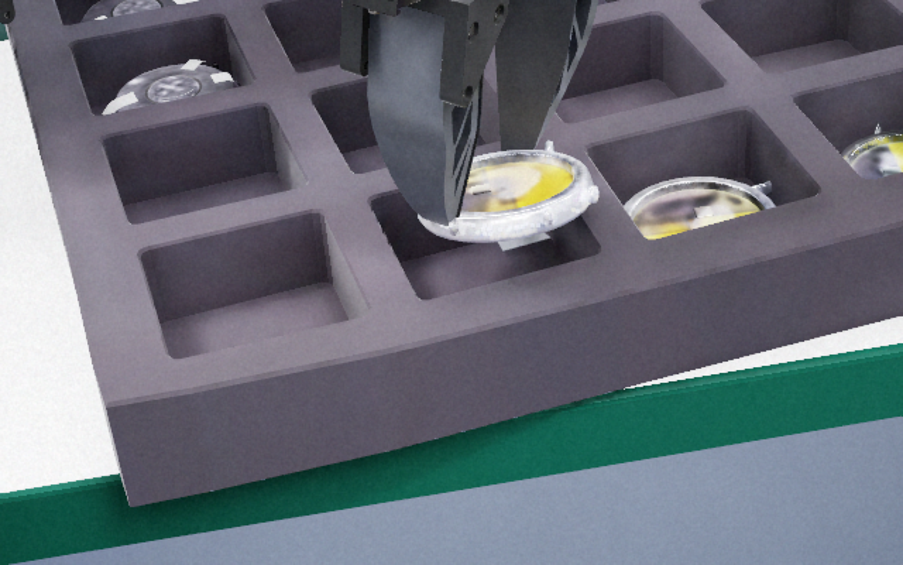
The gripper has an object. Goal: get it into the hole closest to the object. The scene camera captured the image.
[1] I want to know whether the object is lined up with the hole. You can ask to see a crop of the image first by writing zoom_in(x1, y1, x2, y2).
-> zoom_in(373, 0, 903, 530)
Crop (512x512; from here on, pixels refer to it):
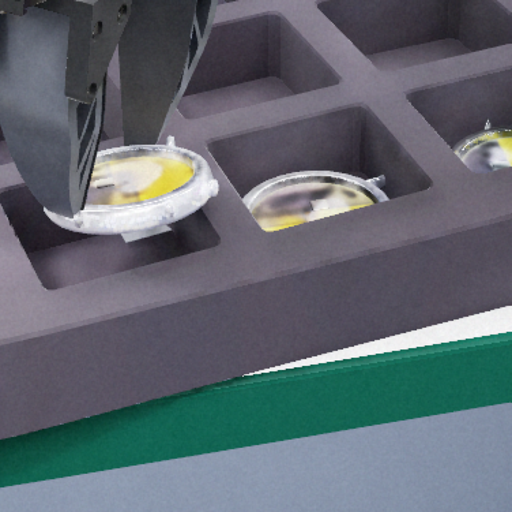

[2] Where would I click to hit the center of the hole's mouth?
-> (106,218)

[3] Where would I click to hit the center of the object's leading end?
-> (129,200)

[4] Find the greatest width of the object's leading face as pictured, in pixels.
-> 169

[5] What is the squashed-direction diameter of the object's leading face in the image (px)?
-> 66

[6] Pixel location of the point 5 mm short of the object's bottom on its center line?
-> (127,186)

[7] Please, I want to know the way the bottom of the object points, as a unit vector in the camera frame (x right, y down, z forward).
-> [0.15, 0.89, 0.43]

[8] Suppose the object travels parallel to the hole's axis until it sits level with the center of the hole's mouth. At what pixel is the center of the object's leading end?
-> (131,221)

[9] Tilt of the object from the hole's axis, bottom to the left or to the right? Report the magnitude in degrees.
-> 3.6° right

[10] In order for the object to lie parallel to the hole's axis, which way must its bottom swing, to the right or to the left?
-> Left

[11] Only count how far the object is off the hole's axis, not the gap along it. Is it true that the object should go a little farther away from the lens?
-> Yes

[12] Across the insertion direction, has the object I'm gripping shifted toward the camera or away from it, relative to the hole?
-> It has shifted toward the camera.

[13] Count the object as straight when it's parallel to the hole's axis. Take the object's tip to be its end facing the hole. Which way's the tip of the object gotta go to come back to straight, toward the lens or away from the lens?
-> Away

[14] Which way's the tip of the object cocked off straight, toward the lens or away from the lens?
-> Toward

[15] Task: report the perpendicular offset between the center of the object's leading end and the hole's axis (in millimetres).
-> 9

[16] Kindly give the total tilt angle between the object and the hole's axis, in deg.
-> 10.6
